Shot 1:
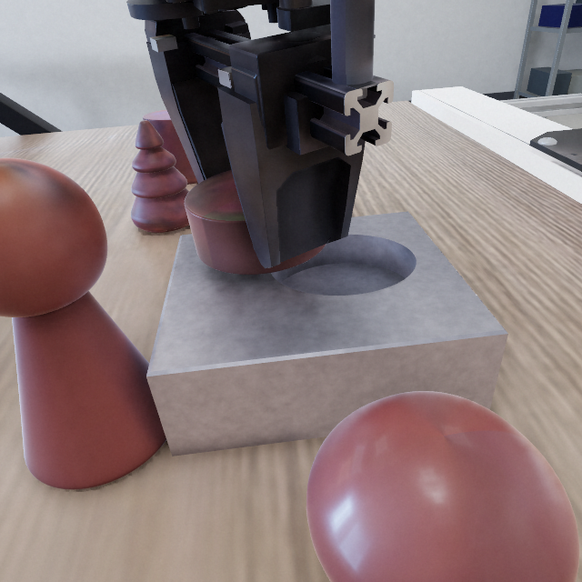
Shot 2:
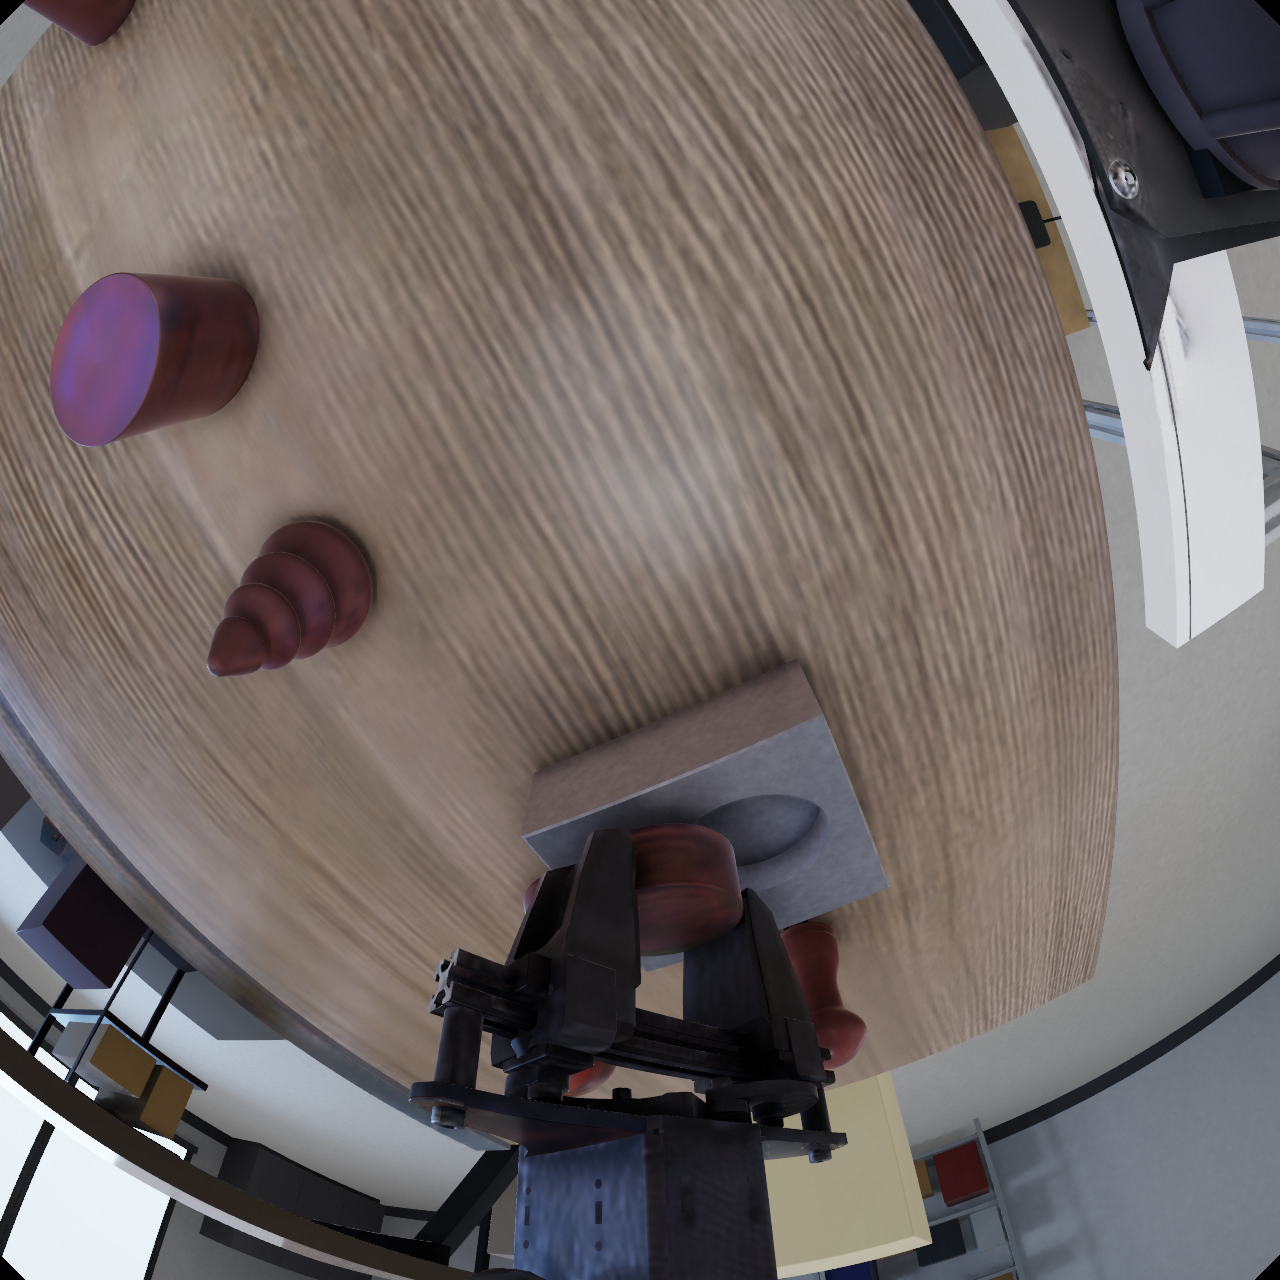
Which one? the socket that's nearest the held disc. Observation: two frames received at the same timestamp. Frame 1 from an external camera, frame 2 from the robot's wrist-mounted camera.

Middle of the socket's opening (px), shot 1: x=342, y=261
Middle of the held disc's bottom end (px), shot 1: x=262, y=242
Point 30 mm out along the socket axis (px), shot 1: x=341, y=162
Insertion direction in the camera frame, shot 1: [0.07, 0.84, 0.54]
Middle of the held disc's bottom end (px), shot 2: x=656, y=865
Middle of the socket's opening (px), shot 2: x=751, y=848
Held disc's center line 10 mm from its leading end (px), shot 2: x=657, y=897
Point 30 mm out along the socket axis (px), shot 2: x=769, y=938
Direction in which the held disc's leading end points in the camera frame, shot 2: [-0.02, -0.55, 0.84]
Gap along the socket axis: 3.8 mm
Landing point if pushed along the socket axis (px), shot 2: x=656, y=854
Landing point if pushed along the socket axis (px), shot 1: x=264, y=253

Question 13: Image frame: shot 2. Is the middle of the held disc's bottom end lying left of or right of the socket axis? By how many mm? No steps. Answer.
25.0 mm left

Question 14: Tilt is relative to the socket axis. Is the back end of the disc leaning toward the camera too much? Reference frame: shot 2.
No

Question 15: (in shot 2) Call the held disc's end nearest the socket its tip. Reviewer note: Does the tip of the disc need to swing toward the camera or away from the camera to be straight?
The tip needs to swing 7° away from the camera.

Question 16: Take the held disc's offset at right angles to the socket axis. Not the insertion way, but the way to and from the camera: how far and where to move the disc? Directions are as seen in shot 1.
8.3 mm closer to the camera
